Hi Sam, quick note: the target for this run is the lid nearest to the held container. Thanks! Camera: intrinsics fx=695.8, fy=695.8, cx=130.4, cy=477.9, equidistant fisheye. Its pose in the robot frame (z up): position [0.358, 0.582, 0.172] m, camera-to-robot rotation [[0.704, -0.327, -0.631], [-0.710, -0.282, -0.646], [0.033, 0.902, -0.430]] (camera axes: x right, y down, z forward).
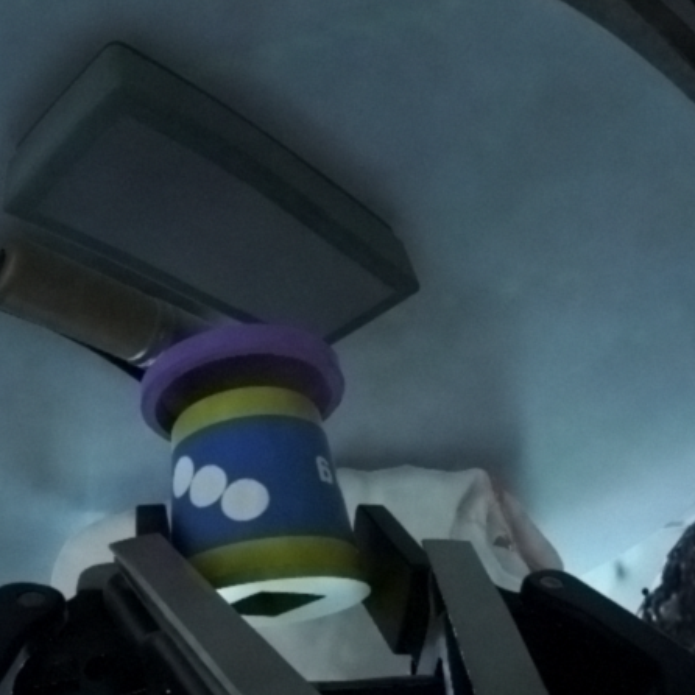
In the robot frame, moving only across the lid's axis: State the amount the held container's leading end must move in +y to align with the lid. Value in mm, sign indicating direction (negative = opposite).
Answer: 4.7
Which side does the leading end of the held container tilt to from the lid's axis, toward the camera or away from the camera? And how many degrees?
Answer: toward, 1°
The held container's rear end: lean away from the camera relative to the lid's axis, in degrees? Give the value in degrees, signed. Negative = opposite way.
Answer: 1
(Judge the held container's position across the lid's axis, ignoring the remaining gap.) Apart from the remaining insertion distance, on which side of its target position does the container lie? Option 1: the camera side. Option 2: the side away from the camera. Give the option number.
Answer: 2
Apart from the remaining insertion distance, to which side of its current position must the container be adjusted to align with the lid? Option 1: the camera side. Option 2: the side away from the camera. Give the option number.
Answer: 1
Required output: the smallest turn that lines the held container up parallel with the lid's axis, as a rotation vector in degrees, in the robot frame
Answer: [-2, 0, 0]
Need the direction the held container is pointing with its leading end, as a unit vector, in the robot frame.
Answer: [0.01, 0.03, -1.00]
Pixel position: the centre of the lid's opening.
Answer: [243, 405]
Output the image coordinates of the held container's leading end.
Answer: [245, 424]
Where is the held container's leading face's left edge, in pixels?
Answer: [171, 434]
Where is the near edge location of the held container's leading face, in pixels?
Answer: [240, 385]
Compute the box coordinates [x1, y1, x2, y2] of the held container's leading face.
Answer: [171, 384, 319, 456]
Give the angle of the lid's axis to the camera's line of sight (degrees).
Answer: 59°
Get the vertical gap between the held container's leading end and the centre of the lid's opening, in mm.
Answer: 2.2 mm
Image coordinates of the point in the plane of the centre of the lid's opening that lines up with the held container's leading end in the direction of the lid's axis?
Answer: [244, 416]
